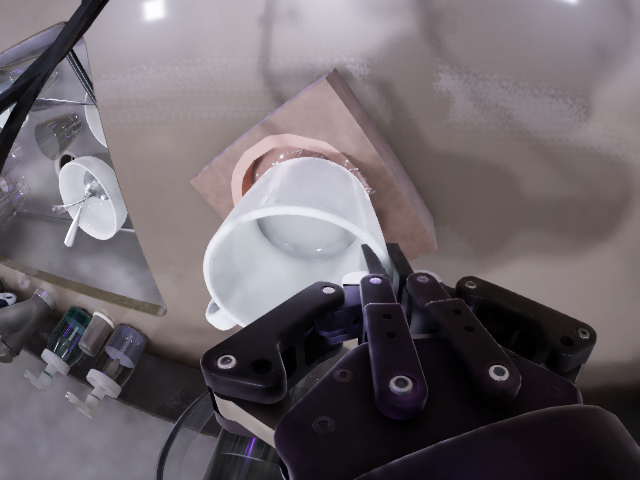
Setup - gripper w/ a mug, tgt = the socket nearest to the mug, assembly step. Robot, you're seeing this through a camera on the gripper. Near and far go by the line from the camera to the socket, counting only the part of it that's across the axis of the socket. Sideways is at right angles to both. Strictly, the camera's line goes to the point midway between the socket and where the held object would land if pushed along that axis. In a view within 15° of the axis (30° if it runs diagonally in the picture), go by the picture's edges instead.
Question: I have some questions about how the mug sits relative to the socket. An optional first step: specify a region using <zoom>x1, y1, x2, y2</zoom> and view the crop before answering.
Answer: <zoom>190, 70, 460, 340</zoom>
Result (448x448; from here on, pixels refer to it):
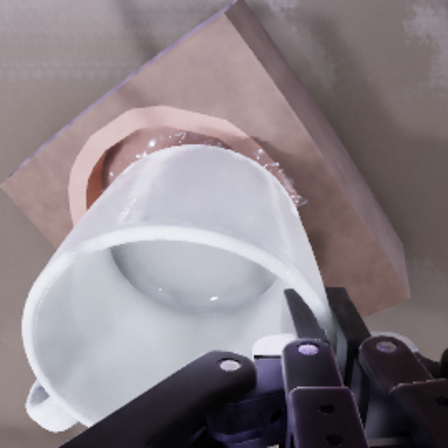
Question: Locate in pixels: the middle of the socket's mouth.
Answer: [178, 220]
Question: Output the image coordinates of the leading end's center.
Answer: [201, 230]
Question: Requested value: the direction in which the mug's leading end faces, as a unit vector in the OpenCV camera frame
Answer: [0.07, -0.61, 0.79]
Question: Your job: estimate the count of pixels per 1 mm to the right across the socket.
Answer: 2.5
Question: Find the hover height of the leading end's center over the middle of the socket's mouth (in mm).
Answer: 13.8 mm
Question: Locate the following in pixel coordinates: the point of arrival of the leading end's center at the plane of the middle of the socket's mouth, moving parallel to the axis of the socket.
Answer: [208, 212]
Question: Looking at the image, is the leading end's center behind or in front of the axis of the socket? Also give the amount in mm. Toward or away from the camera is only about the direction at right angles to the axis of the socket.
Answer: In front, 9.6 mm
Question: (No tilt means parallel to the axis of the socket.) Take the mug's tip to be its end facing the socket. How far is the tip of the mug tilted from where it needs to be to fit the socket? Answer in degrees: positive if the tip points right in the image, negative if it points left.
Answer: -6°
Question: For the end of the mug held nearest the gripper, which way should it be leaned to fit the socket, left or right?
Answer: left
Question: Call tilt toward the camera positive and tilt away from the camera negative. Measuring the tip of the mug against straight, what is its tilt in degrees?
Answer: -3°
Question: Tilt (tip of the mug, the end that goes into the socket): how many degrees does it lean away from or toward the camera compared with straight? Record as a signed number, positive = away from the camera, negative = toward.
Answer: 3°
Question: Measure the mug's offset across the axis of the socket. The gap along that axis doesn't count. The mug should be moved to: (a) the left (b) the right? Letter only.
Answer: a
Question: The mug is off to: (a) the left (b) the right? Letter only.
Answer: b
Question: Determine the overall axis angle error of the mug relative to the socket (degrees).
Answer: 7°
